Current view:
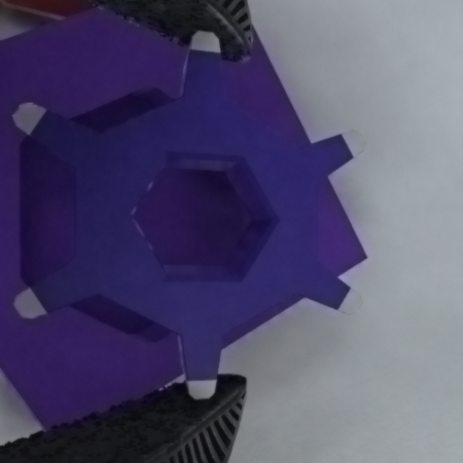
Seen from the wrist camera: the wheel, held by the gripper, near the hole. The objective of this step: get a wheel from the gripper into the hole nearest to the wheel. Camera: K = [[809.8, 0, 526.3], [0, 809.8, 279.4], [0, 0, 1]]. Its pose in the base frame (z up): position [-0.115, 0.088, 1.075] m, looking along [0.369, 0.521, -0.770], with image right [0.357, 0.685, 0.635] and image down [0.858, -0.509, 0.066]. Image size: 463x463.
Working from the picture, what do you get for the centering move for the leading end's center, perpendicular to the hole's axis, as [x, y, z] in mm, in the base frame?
[2.6, 4.9, 0.0]

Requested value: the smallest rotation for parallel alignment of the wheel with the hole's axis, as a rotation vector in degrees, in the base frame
[-12, 7, 0]

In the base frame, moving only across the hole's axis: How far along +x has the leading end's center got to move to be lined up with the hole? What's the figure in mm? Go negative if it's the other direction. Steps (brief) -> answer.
Move right ≈ 5.6 mm, along [0.46, 0.89, 0.00]
Move toward the bottom of the picture ≈ 0.0 mm, along [0.89, -0.46, 0.00]
x: 5.6 × 0.46 + 0.0 × 0.89 = 2.6 mm
Answer: 2.6

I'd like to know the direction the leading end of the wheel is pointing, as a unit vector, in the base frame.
[0.12, 0.22, -0.97]

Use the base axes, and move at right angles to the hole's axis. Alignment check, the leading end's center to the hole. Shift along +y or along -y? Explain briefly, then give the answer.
Move right ≈ 5.6 mm, along [0.46, 0.89, 0.00]
Move toward the bottom of the picture ≈ 0.0 mm, along [0.89, -0.46, 0.00]
y: 5.6 × 0.89 + 0.0 × -0.46 = 5.0 mm
Answer: +y
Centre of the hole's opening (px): x=151, y=216
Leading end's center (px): x=193, y=217
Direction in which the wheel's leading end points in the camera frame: [-0.42, -0.07, 0.90]

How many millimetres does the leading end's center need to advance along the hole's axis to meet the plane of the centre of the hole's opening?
Hard to tell when looking along the axis: probably 36 to 63 mm. A look from the side would settle it.
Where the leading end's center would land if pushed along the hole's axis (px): x=131, y=216
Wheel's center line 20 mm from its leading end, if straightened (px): x=223, y=218
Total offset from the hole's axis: 5.6 mm
